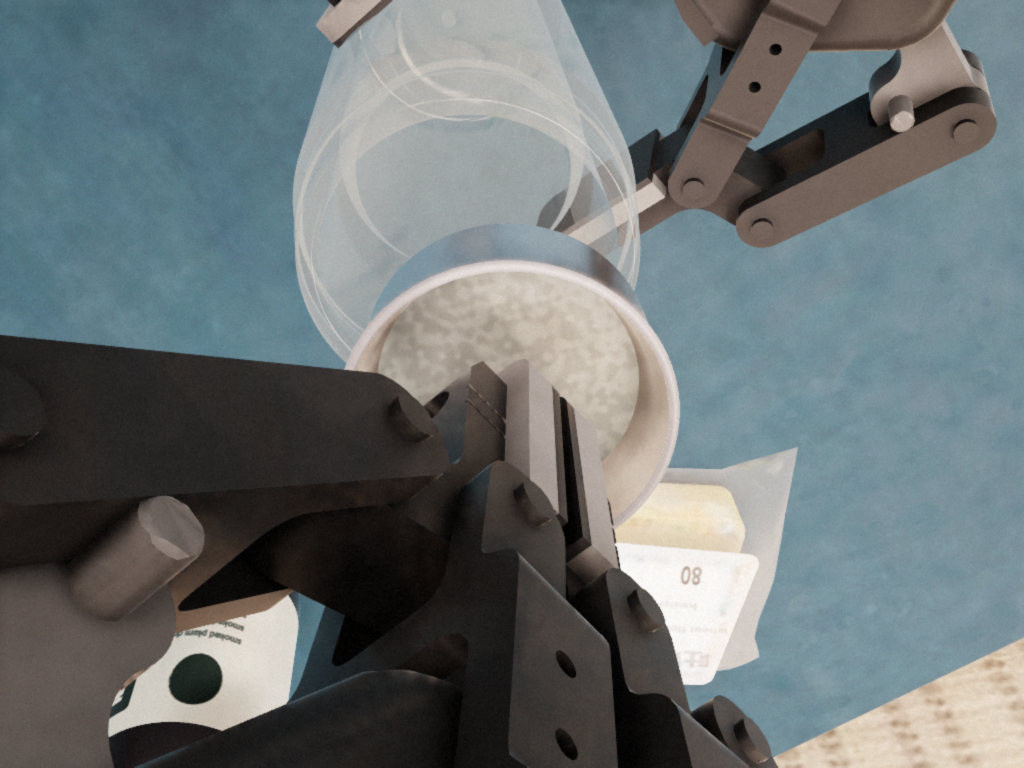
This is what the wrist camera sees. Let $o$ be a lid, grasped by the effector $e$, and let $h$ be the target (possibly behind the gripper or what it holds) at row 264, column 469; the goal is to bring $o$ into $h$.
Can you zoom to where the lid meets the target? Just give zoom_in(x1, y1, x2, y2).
zoom_in(120, 0, 710, 590)
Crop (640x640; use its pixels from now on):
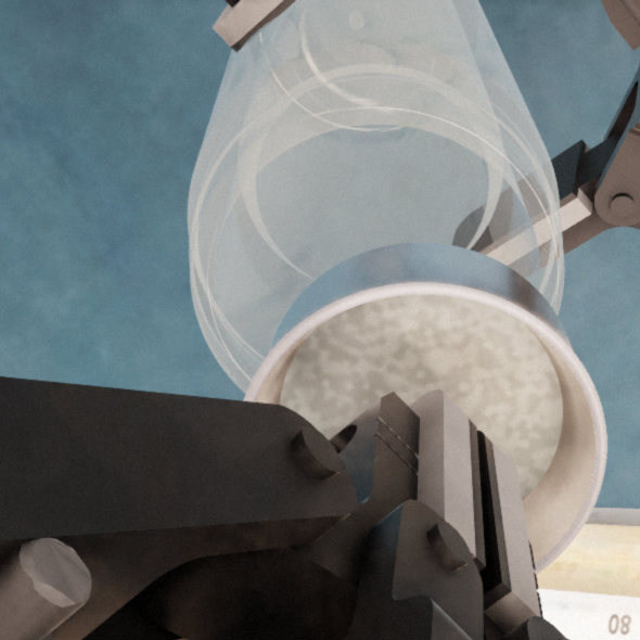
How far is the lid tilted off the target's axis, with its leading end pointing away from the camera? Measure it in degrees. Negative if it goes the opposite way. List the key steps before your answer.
If it were straight, the lid would be seen about 30° from end-on
It's seen about 25° from end-on
Its rear end leans 30 - 25 = 5° nearer to the camera, so its leading end points further from the camera
Final answer: 5
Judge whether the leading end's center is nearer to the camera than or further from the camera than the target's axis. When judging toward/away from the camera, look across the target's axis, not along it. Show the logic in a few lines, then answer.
Leading end at (420, 390), target at (378, 287)
Gap along the axis ≈ 20.6 mm
Pushed straight in, it lands at (413, 330)
Its miss has a component of 46.8 px further from the camera
Scale that way ≈ 5.45 px/mm
Offset = 46.8 / 5.45 = 8.6 mm
Final answer: Further
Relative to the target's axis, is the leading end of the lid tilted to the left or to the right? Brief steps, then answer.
Leading end at (420, 390)
10 mm back along its center line: (421, 420)
If it were straight, that would be at (425, 424)
The difference has a component of 3.6 px to the left
At about 6.86 px/mm, that's 3.6 / 6.86 = 0.5 mm
Its rear end leans asin(0.5 / 10) = 3° that way, so its leading end points to the right
Final answer: Right
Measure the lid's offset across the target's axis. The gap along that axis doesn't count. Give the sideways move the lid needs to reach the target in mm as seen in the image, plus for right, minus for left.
-4.9 mm
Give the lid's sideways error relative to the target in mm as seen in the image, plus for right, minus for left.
+4.9 mm
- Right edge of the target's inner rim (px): (542, 269)
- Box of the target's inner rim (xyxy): [213, 126, 542, 427]
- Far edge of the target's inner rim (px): (394, 427)
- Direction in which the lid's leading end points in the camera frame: [-0.01, -0.45, 0.89]
